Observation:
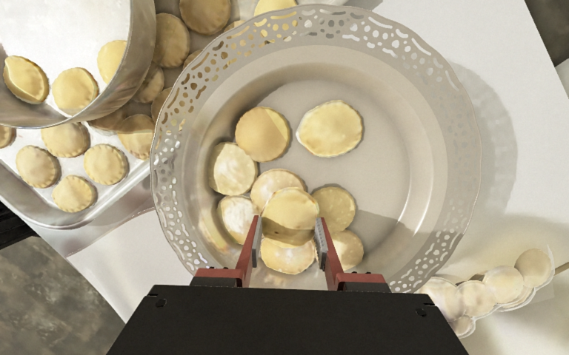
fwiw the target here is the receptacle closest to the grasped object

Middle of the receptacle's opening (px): [326, 185]
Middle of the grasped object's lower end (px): [290, 218]
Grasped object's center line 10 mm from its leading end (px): [290, 224]
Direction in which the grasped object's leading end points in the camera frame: [0.01, -0.33, 0.94]
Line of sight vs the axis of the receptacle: 18°
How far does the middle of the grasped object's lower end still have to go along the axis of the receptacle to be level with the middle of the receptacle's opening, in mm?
Unclear from this far: roughly 0 to 19 mm. A closer look would help.
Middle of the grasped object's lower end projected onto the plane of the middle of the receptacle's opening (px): [290, 214]
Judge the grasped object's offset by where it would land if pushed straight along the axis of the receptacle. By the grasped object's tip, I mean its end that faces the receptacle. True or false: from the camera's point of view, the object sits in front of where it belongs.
False
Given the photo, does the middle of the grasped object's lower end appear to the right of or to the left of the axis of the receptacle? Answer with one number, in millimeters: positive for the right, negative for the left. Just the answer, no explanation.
-38.0
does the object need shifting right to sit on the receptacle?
yes
